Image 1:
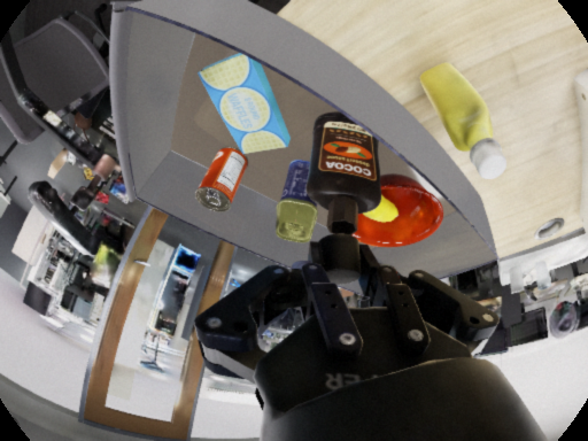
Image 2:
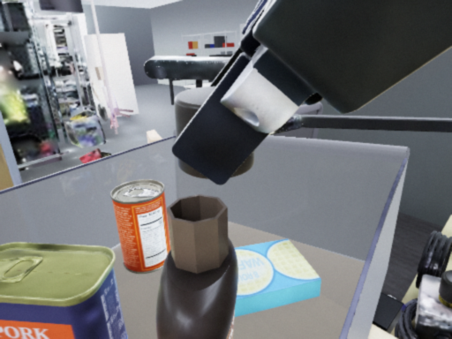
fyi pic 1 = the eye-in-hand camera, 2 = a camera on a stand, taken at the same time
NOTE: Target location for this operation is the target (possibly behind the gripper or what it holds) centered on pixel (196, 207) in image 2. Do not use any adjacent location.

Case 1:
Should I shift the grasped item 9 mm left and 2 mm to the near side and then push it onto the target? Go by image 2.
Not yet. Tilt the grasped item's tail end 7 deg to the far side, pivoting on its leading end. Then make that move, and guide it straight on.
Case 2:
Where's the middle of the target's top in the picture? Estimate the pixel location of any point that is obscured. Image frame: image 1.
[342, 228]
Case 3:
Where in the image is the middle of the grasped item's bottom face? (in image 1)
[338, 244]
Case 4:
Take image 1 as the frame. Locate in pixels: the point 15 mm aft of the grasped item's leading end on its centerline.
[338, 262]
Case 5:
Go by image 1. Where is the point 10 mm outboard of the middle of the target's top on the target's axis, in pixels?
[341, 239]
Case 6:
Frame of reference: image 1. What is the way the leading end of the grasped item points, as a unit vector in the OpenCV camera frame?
[0.06, -0.82, 0.57]
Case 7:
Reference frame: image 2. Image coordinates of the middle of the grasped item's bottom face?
[216, 161]
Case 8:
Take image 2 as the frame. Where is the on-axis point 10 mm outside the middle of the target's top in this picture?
[194, 185]
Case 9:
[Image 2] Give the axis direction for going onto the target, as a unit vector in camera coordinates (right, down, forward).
[0.03, 0.93, 0.37]
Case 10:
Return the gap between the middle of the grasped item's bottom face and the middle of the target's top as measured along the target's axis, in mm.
19
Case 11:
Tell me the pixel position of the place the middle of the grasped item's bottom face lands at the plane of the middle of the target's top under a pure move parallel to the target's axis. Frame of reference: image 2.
[217, 203]
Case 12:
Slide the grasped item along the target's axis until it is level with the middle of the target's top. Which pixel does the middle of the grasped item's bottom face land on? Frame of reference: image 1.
[339, 222]
